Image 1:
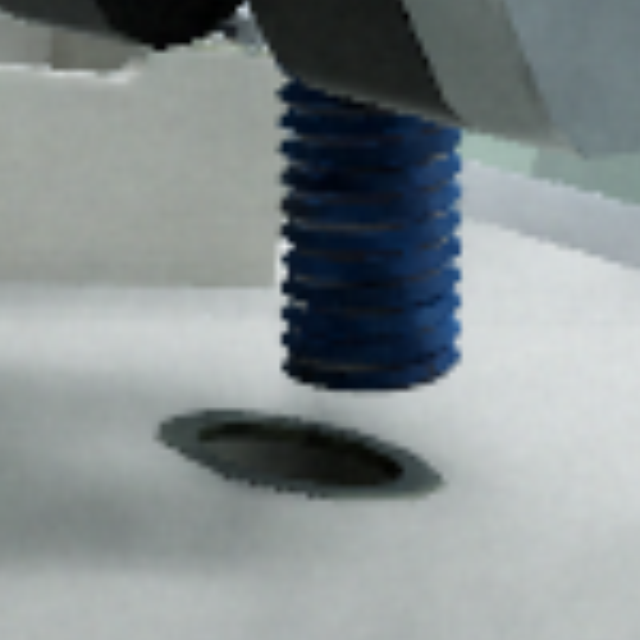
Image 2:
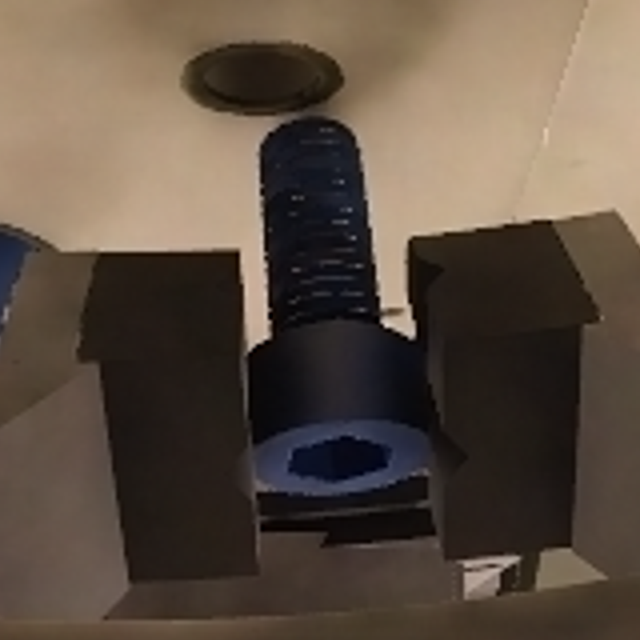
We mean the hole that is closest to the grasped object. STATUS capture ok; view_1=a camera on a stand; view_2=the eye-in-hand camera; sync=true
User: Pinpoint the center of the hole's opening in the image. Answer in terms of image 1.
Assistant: [299, 453]

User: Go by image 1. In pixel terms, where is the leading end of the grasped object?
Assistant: [370, 363]

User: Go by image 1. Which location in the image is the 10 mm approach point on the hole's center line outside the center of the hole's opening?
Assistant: [340, 225]

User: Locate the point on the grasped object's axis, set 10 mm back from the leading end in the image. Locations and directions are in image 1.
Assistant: [369, 151]

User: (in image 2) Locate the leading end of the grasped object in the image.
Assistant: [309, 148]

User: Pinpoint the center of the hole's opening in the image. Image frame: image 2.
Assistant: [261, 81]

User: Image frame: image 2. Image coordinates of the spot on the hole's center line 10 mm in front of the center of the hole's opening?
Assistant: [267, 197]

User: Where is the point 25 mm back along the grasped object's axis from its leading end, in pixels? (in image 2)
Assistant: [338, 423]

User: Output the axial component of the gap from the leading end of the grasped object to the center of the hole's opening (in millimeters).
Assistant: 3.0 mm

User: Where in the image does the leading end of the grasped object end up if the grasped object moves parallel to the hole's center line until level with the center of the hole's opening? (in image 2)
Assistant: [306, 116]

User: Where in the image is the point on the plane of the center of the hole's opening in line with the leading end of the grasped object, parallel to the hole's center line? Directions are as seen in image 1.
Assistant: [358, 425]

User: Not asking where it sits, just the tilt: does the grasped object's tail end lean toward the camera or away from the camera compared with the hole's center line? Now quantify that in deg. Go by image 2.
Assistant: toward, 13 degrees

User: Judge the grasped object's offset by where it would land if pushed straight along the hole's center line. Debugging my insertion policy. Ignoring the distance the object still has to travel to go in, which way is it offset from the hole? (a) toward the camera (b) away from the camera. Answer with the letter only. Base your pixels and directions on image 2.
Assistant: b

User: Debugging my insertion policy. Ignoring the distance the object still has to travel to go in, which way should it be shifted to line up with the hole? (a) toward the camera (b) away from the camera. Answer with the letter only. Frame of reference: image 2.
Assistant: a
